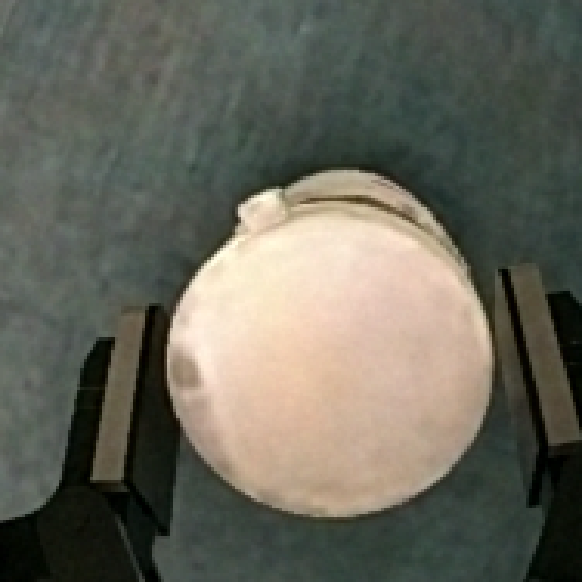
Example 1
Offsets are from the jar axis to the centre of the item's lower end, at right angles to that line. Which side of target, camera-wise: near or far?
Far.
